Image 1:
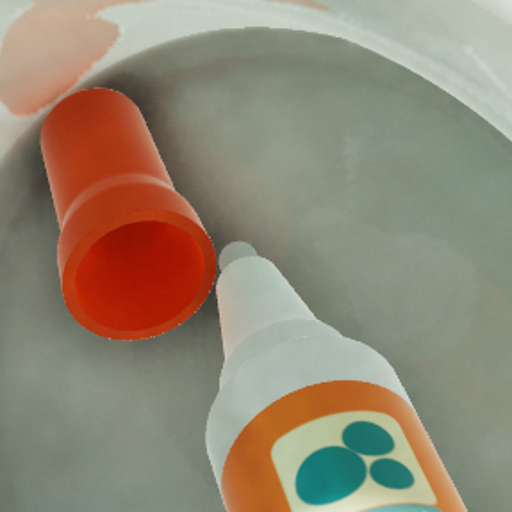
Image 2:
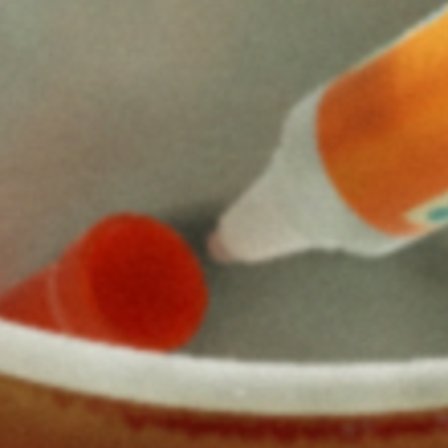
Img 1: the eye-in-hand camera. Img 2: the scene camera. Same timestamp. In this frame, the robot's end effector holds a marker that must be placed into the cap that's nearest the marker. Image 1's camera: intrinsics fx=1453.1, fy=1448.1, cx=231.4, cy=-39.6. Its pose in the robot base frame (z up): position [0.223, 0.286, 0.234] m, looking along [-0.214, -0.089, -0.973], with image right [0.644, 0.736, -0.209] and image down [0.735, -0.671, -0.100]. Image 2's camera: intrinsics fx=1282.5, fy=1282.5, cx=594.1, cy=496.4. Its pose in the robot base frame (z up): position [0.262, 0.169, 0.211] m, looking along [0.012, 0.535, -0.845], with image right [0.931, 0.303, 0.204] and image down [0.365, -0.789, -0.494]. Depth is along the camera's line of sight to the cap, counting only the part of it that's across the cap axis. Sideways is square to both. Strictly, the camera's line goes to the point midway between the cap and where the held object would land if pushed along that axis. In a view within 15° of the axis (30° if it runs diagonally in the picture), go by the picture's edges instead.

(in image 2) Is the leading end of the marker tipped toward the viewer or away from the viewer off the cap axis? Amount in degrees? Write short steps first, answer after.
Leading end at (218, 249)
30 mm back along its center line: (385, 155)
If it were straight, that would be at (395, 167)
The difference has a component of 4.0 px toward the viewer
At about 7.14 px/mm, that's 4.0 / 7.14 = 0.6 mm
Its rear end leans asin(0.6 / 30) = 1° that way, so its leading end points away from the viewer
Answer: away, 1°
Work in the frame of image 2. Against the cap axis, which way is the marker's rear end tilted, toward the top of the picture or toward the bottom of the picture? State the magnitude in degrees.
up, 3°
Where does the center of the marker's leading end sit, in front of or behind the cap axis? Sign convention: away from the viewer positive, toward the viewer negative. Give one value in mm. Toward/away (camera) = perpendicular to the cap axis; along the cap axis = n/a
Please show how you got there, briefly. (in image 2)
Image 2: leading end at (218, 249), cap at (144, 283)
Image 1: leading end at (235, 253), cap at (140, 276)
Let g be the gap along the axis, d the offset away from image 2's camera, and s the offset downward in image 2
s ≈ 0.1 mm
In image 2 it looks 8.8 mm out along the axis: 0.57 g + 0.82 d = 8.8
In image 1 it looks 9.3 mm across the axis (right is positive): 1.0 d + 0.04 s = 9.3
Solving: g = 2.1 mm, d = 9.3 mm
Answer: 9.3
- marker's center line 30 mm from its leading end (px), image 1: (323, 464)
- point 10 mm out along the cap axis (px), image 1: (162, 341)
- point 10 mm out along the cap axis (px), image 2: (196, 258)
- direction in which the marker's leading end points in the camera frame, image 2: [-0.73, 0.17, 0.66]
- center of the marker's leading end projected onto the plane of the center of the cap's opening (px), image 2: (208, 254)
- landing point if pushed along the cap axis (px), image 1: (229, 241)
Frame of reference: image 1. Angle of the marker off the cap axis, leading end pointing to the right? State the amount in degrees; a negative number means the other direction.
1
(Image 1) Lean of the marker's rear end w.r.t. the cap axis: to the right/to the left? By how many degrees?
left, 1°
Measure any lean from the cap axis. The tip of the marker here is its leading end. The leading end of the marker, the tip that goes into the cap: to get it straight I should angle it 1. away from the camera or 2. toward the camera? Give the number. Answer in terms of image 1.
2
